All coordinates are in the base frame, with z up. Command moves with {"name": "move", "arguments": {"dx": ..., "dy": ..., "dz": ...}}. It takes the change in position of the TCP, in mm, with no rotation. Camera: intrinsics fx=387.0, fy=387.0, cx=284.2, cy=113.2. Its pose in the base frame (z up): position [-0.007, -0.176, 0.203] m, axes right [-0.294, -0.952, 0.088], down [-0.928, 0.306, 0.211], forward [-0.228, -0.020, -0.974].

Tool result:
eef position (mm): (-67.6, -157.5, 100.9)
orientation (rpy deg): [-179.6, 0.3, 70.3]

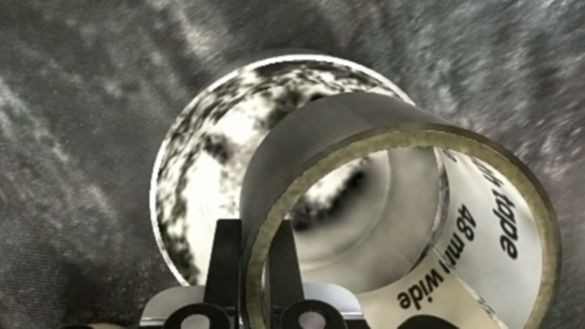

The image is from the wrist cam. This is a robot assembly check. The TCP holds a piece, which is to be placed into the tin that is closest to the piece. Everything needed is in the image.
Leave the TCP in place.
{"name": "move", "arguments": {"dx": 0.0, "dy": 0.0, "dz": 0.0}}

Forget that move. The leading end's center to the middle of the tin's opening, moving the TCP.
{"name": "move", "arguments": {"dx": 3.4, "dy": 18.8, "dz": -7.4}}
